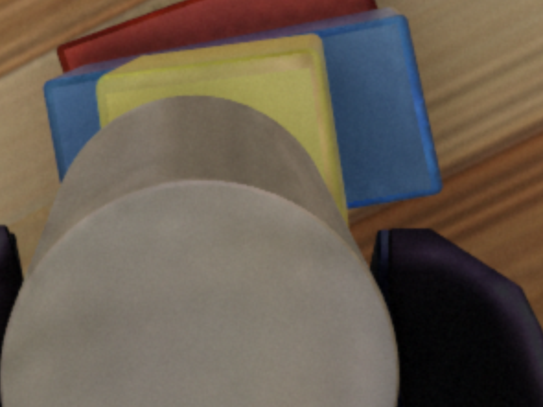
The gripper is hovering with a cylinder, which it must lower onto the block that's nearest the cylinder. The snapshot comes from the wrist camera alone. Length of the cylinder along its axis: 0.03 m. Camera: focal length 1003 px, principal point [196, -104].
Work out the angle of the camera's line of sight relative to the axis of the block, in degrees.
13°
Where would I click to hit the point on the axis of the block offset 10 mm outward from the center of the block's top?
[210, 193]
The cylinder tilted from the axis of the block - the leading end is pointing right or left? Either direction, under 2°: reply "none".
Left
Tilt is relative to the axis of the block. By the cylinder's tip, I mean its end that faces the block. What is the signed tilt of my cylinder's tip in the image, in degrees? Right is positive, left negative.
-9°
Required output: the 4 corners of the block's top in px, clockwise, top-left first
[91, 79], [319, 49], [353, 276], [120, 300]
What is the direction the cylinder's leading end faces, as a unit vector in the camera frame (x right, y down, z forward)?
[-0.02, -0.01, 1.00]
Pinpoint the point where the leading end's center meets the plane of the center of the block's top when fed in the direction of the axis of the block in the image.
[223, 173]
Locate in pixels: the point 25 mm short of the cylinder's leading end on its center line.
[198, 349]
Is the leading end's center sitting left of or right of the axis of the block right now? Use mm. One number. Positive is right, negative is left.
0.6
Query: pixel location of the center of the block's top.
[219, 175]
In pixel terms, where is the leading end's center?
[192, 234]
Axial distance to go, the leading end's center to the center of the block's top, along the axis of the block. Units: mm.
Unclear from nearly end-on: probably 22 to 37 mm. A side view would help.
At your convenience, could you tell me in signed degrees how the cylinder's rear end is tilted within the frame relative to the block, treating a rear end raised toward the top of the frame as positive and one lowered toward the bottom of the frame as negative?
-4°
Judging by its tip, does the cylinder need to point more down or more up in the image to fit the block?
down
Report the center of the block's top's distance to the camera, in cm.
13.4 cm
